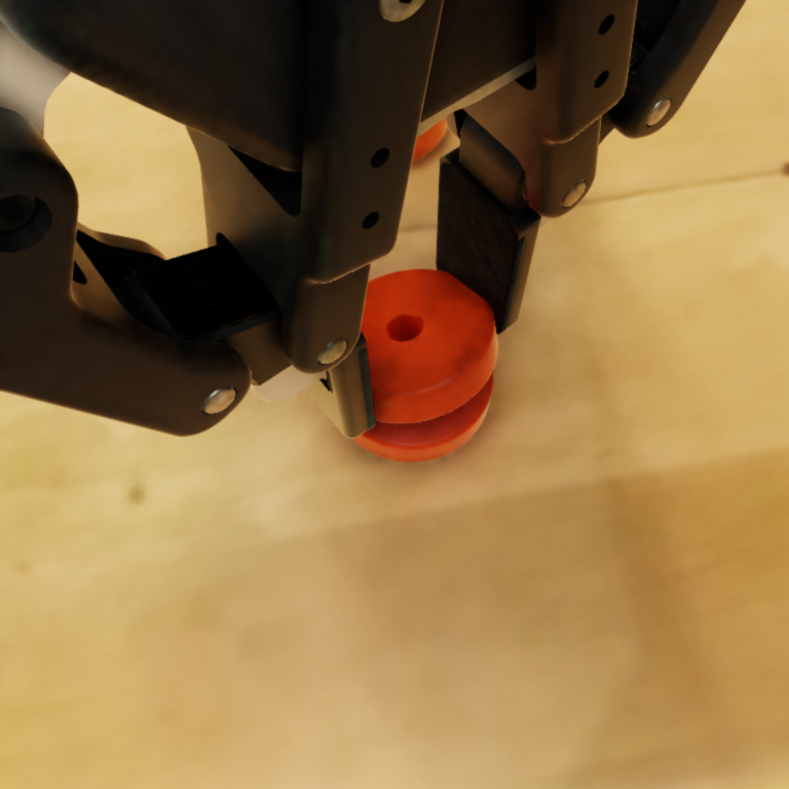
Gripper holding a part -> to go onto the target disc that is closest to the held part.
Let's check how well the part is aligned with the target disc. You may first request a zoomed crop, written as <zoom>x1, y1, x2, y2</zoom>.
<zoom>270, 190, 600, 520</zoom>
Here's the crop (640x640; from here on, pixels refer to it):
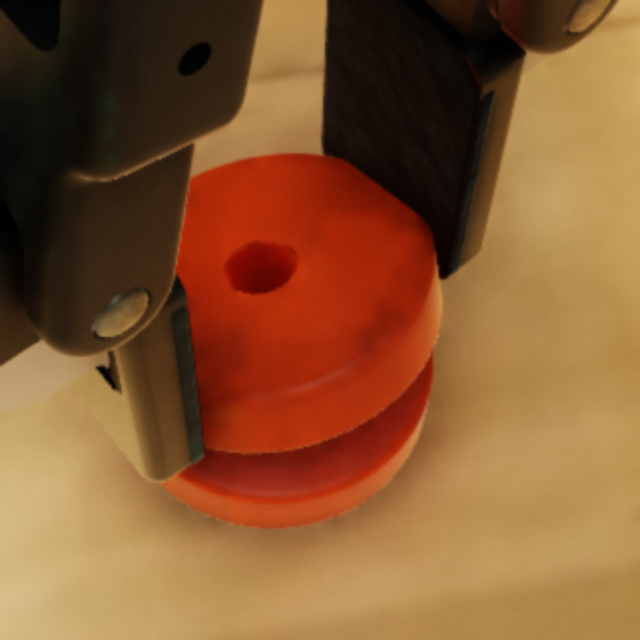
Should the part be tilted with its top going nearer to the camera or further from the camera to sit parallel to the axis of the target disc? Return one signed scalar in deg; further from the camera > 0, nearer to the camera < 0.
-13
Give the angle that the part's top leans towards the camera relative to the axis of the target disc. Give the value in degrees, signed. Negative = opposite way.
-13
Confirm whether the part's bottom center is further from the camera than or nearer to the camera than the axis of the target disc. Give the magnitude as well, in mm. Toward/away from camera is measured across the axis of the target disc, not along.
0.1 mm further
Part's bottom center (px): [276, 324]
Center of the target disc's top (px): [273, 351]
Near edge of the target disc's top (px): [269, 502]
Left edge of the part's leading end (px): [116, 341]
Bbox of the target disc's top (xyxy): [112, 216, 435, 500]
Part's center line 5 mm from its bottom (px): [268, 293]
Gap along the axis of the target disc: 6.4 mm
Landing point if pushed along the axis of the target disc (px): [275, 351]
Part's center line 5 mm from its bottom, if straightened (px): [276, 301]
